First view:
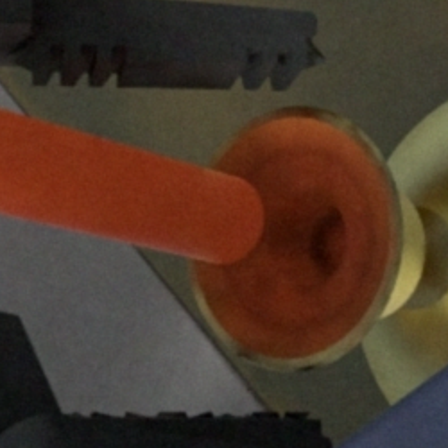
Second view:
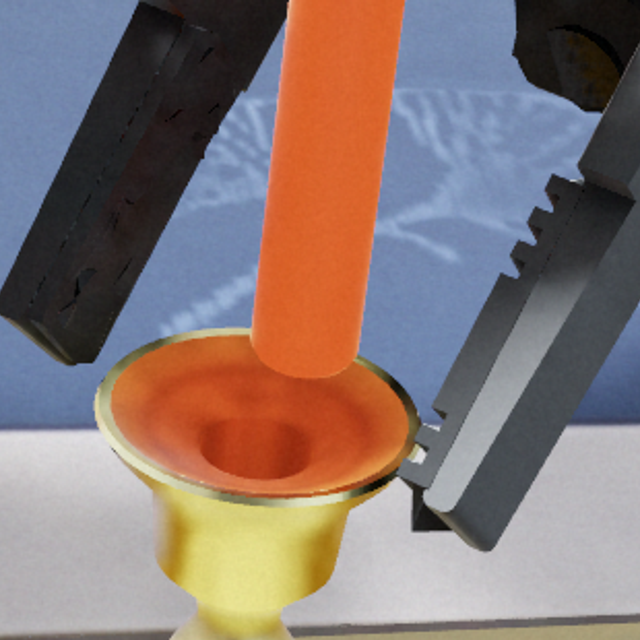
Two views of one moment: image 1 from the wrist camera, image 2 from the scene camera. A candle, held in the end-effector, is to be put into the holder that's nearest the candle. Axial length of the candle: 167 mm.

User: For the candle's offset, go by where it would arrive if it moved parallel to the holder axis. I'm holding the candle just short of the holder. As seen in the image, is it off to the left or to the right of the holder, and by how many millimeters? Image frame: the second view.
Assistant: To the right, 4 mm
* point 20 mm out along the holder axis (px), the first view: [193, 220]
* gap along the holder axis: 6 mm
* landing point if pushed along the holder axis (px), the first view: [258, 225]
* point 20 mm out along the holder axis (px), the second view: [278, 248]
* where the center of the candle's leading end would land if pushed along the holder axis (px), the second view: [298, 399]

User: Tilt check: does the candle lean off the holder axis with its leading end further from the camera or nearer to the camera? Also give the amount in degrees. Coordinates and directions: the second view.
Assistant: further, 3.4 deg

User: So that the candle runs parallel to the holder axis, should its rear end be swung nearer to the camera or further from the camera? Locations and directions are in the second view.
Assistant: further

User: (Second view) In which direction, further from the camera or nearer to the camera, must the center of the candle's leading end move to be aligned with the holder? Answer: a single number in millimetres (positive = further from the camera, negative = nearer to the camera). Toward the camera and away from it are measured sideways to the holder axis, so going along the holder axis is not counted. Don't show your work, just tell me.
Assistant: -3
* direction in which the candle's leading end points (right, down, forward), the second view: [-0.18, 0.79, 0.58]
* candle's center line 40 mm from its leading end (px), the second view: [344, 24]
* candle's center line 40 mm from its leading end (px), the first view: [35, 170]
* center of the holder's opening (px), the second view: [260, 409]
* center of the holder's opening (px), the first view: [286, 236]
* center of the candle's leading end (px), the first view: [230, 221]
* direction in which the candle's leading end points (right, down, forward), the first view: [0.61, 0.27, 0.74]
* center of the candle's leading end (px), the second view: [303, 350]

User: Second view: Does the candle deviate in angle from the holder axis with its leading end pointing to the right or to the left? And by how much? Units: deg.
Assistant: left, 0.4 deg
